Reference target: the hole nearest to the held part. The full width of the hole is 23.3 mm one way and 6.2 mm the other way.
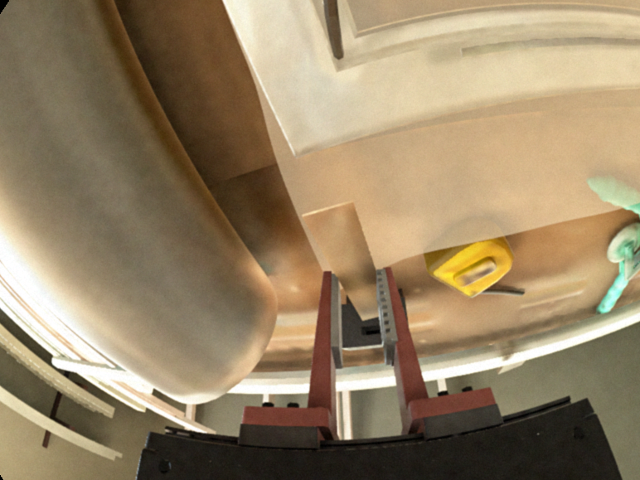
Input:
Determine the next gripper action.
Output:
Swing the held part's rear end 4.5 deg to the right and 11.5 deg toward the bottom of the picture, pivoting on its leading end. Roll it 7.1 deg clockwise, as seen from its rear end. Move the held part 5 mm toward the bottom of the picture. Then slide it straight in.

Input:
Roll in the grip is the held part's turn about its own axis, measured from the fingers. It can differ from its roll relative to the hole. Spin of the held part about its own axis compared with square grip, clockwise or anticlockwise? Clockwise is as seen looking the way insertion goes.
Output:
Anticlockwise
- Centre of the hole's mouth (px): [377, 329]
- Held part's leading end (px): [376, 316]
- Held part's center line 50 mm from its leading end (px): [360, 281]
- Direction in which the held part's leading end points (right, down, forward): [0.17, 0.55, 0.82]

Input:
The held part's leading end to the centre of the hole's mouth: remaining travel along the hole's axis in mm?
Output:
Can't tell exactly when looking along the axis: roughly 12 to 34 mm. A side view would settle it.
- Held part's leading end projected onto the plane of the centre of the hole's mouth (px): [379, 322]
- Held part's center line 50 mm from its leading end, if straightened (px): [367, 300]
